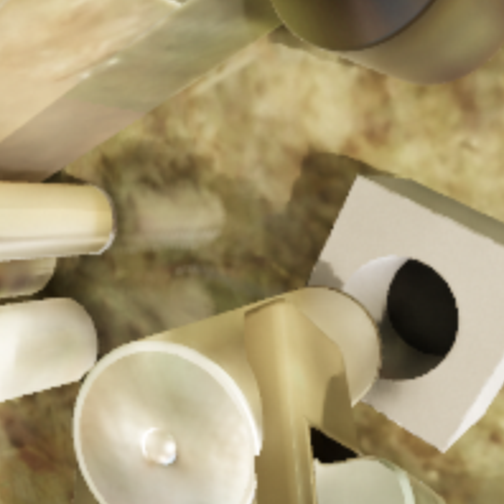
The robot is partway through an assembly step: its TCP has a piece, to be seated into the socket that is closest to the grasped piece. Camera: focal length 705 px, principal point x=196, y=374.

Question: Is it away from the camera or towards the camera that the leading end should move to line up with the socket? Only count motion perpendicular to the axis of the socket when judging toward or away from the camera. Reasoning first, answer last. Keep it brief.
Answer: Leading end at x=317, y=349, socket at x=394, y=319
Gap along the axis ≈ 26.1 mm
Pushed straight in, it lands at x=359, y=334
Its miss has a component of 37.5 px away from the camera
Scale that way ≈ 3.6 px/mm
Offset = 37.5 / 3.6 = 10.4 mm
So: Towards

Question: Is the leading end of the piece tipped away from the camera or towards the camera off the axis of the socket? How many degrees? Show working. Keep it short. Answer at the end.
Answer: Leading end at x=317, y=349
50 mm back along its center line: x=238, y=397
If it were straight, that would be at x=200, y=394
The difference has a component of 32.1 px towards the camera
At about 4.47 px/mm, that's 32.1 / 4.47 = 7.2 mm
Its rear end leans asin(7.2 / 50) = 8° that way, so its leading end points away from the camera
So: 8 degrees away

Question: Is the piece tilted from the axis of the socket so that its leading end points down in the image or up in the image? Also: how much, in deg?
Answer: 3 degrees up
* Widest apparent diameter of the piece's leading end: 129 px
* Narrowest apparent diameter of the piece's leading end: 123 px
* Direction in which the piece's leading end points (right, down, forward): [0.44, -0.20, 0.88]
